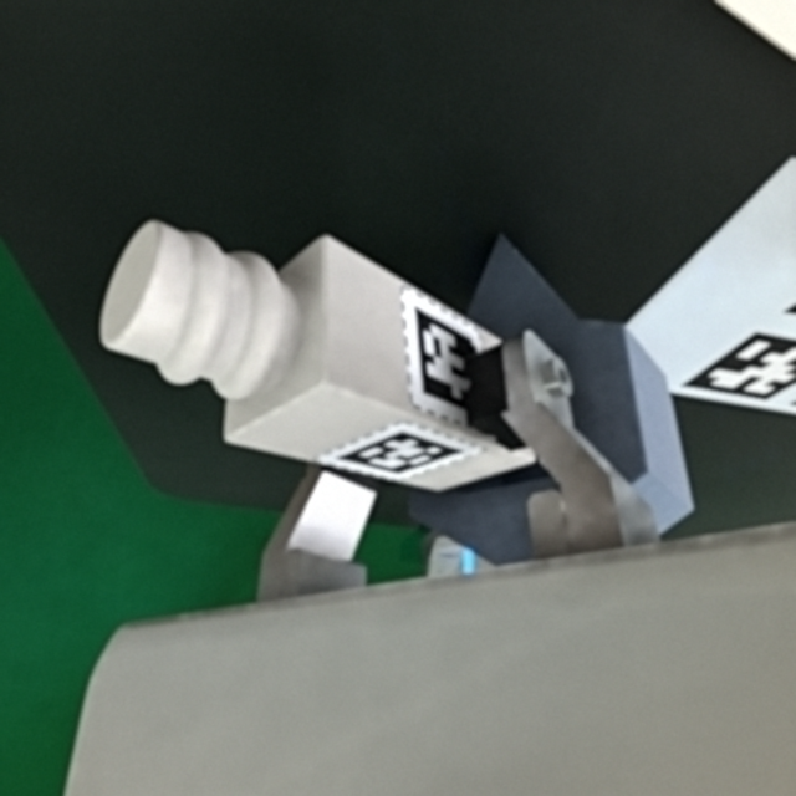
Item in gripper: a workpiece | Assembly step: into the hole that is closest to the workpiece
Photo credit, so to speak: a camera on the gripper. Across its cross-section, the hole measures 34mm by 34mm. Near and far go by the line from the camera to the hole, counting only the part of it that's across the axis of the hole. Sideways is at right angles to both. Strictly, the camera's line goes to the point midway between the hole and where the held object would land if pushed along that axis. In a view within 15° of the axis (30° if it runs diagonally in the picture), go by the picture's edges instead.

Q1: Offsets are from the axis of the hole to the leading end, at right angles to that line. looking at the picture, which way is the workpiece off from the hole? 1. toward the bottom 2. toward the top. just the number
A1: 1
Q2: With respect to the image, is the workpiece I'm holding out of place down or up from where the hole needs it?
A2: down
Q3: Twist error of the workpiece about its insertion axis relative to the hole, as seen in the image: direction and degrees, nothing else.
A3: counterclockwise 3°
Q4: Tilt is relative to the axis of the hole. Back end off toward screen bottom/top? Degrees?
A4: Toward screen bottom, 7°
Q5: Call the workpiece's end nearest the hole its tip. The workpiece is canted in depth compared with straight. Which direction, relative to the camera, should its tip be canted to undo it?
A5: Toward the camera
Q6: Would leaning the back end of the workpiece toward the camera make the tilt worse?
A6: Yes
